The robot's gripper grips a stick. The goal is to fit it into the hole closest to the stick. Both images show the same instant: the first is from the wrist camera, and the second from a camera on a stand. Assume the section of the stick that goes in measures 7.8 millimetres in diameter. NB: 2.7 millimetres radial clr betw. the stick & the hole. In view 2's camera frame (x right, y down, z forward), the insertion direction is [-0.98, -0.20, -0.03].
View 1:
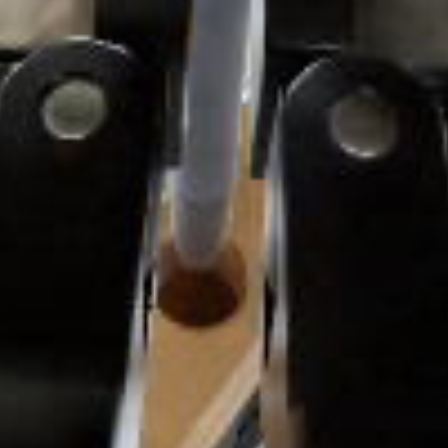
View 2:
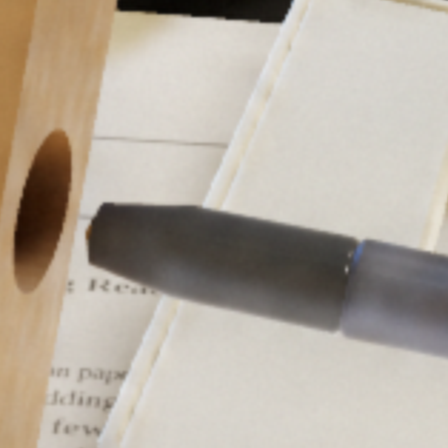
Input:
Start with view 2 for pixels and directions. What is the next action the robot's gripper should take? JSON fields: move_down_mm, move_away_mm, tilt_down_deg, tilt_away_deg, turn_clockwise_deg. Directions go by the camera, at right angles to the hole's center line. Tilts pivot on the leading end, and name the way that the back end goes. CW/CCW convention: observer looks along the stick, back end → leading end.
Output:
{"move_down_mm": -0.9, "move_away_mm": -1.3, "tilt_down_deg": -1, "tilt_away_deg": -1, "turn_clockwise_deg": 0}
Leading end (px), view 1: (198, 255)
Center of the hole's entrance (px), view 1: (199, 277)
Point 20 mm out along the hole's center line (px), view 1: (205, 207)
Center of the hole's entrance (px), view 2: (43, 211)
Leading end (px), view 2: (85, 231)
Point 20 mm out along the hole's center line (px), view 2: (292, 261)
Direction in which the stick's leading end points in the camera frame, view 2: [-0.98, -0.21, -0.05]
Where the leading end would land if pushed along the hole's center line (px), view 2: (45, 223)
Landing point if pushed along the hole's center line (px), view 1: (197, 265)
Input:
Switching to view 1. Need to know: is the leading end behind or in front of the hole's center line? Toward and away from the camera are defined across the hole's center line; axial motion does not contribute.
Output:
Behind
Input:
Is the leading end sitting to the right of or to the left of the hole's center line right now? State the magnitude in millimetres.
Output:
0 mm
